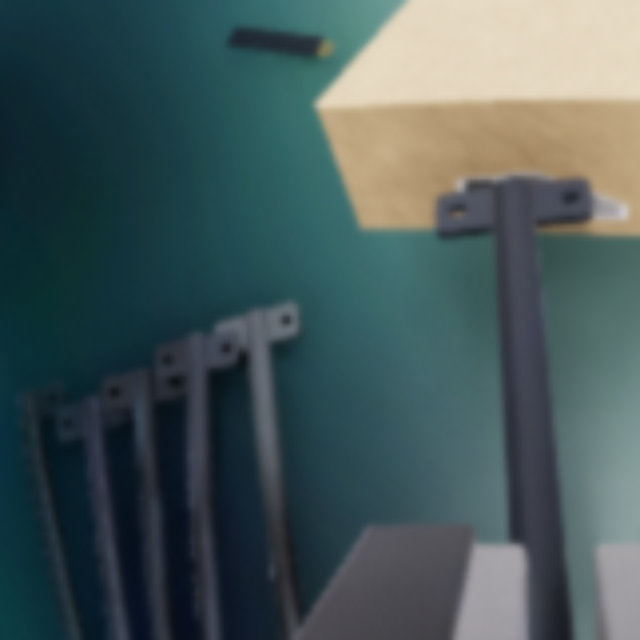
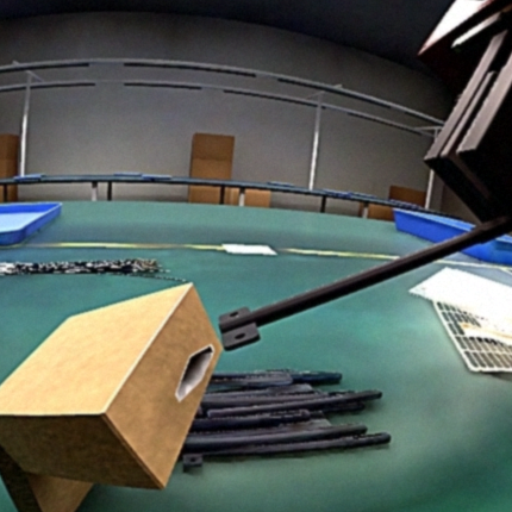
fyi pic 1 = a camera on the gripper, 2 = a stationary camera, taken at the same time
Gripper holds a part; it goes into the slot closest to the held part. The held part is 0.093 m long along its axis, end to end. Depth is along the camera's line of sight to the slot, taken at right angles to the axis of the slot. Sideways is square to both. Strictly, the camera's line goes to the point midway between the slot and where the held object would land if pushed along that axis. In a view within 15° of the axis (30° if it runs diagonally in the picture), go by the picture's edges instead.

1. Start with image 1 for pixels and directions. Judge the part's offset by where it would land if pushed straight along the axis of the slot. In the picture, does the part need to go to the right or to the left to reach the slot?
It needs to go to the right.
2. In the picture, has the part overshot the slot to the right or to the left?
It has overshot to the left.
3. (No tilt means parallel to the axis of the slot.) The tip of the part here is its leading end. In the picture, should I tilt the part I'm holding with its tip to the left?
No
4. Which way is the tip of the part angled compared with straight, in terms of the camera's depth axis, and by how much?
Away from the camera, 10°
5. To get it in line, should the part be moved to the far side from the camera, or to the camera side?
To the far side from the camera, 6.9 mm.
